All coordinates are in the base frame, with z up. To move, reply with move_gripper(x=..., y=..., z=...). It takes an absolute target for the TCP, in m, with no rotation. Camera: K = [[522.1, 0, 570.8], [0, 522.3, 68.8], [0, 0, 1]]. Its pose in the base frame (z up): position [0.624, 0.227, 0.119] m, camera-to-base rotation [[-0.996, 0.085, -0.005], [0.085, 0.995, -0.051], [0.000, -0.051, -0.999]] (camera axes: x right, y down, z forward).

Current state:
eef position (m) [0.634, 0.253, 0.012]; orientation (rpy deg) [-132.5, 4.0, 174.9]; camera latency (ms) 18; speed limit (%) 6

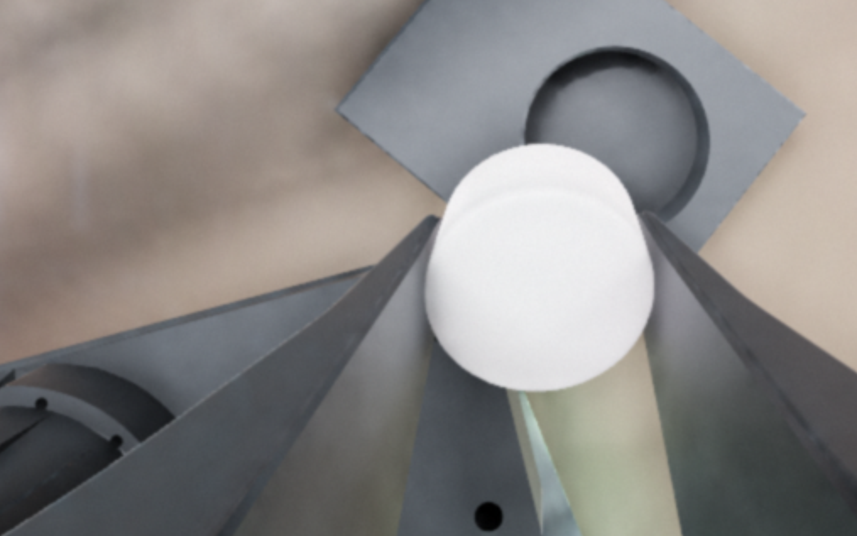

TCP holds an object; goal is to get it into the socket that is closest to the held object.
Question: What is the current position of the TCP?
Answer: [0.634, 0.253, 0.012]
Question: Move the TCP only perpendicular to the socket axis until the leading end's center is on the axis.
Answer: move_gripper(x=0.617, y=0.236, z=0.012)
